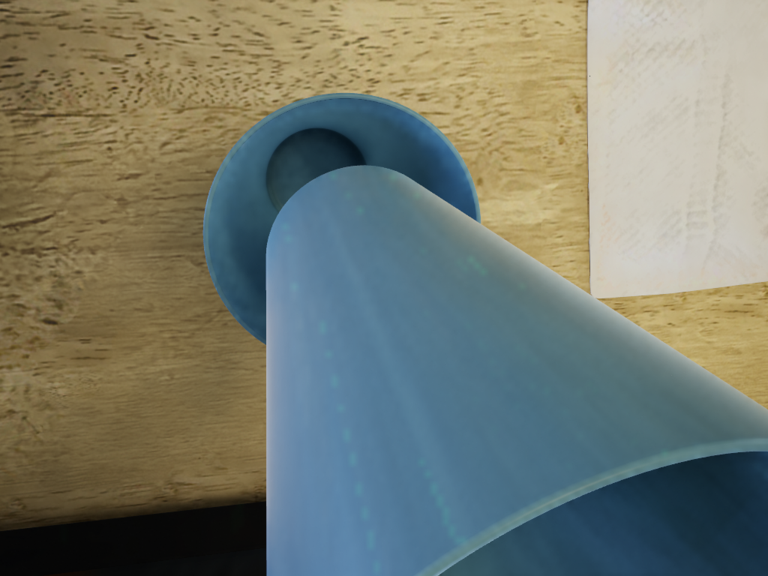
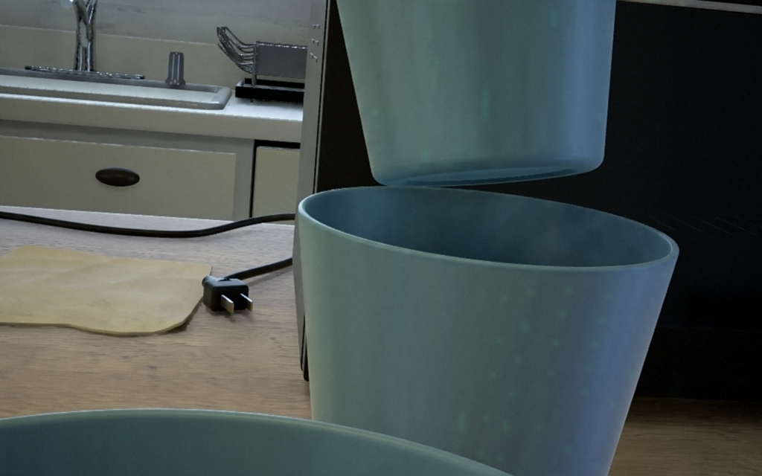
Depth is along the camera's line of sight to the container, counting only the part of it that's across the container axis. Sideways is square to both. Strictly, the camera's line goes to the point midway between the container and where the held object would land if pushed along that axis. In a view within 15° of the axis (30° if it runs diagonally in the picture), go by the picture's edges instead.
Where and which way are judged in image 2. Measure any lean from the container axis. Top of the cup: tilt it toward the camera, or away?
Toward

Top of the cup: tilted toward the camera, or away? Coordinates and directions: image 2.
Away

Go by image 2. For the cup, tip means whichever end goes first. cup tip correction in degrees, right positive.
-10.3

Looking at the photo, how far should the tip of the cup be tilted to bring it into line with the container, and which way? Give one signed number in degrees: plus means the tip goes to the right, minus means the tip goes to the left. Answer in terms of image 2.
-10.3°

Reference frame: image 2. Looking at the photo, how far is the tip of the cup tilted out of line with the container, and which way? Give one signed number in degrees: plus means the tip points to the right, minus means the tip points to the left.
10.3°

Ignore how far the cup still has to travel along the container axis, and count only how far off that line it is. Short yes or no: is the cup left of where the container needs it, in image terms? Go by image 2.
Yes

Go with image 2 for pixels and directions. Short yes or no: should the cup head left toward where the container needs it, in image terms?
No
